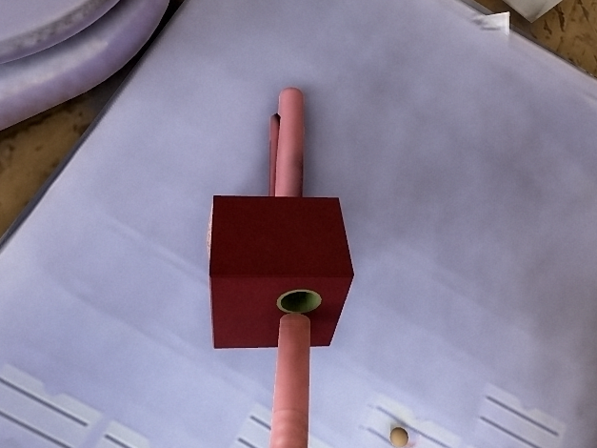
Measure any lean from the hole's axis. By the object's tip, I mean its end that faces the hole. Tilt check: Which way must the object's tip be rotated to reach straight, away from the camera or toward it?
The tip must be rotated 3° toward the camera.
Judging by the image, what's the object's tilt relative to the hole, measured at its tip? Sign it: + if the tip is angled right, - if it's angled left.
7°
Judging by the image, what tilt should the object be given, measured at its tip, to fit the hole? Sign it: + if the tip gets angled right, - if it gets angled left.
-7°
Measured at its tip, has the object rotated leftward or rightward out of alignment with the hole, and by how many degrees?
Rightward, 7°
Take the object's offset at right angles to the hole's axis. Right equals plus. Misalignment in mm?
-1.1 mm
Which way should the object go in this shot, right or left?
It should go right.
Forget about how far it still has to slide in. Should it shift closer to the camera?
Yes
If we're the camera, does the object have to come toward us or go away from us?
toward us
